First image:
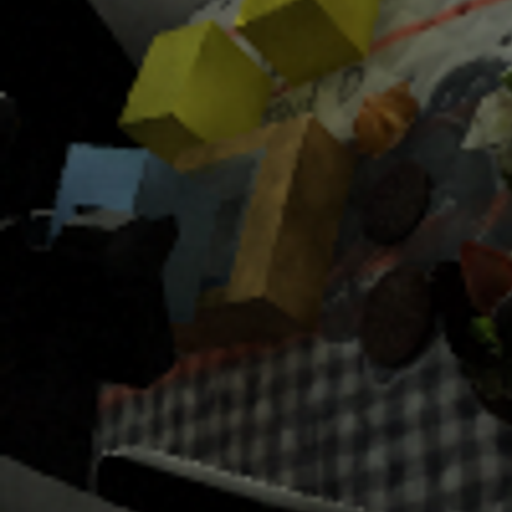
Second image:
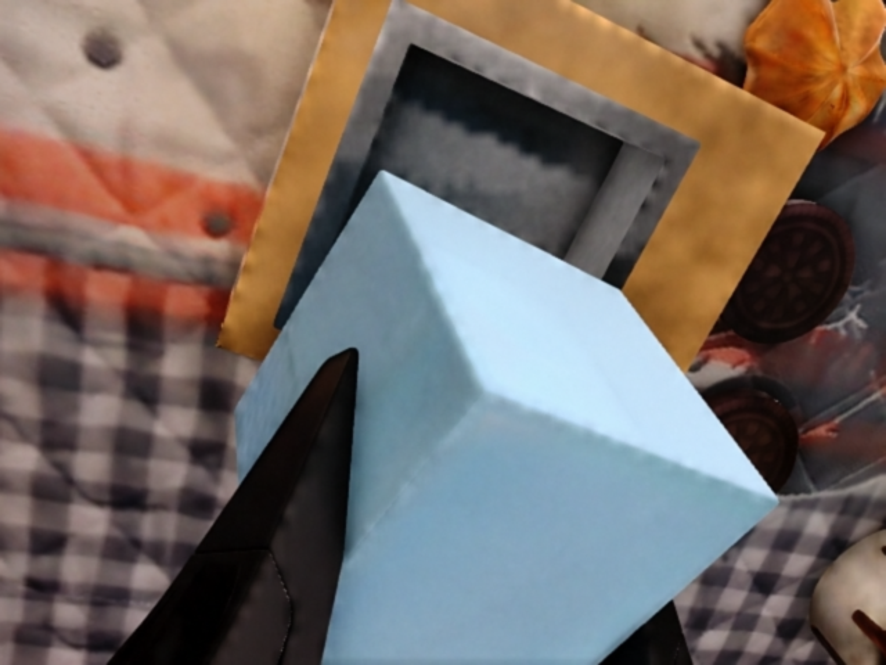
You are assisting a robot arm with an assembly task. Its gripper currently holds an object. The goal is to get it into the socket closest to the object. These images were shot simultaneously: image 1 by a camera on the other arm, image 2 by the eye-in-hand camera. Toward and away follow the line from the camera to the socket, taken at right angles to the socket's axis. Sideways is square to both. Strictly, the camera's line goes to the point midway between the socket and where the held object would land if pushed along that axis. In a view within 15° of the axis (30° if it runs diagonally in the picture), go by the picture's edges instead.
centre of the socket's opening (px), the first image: [203, 224]
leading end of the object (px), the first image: [165, 256]
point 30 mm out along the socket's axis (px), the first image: [165, 193]
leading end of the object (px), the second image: [429, 347]
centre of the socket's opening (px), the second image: [485, 235]
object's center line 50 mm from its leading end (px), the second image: [502, 537]
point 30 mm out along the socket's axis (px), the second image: [519, 278]
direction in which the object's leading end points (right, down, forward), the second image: [-0.25, -0.59, 0.77]
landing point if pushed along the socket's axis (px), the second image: [420, 320]
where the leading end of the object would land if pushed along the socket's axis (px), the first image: [185, 270]

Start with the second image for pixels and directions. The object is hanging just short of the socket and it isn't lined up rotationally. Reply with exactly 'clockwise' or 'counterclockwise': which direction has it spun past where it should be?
clockwise

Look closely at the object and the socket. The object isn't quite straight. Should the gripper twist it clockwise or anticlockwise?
anticlockwise

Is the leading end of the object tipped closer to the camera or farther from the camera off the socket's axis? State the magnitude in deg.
closer, 14.8°

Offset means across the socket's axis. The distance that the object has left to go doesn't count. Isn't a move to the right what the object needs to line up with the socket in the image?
Yes

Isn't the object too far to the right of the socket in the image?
No

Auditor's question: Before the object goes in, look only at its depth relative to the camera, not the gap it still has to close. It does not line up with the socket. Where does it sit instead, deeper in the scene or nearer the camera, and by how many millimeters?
Deeper in the scene, 10.9 mm

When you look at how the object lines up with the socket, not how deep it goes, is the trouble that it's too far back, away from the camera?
Yes
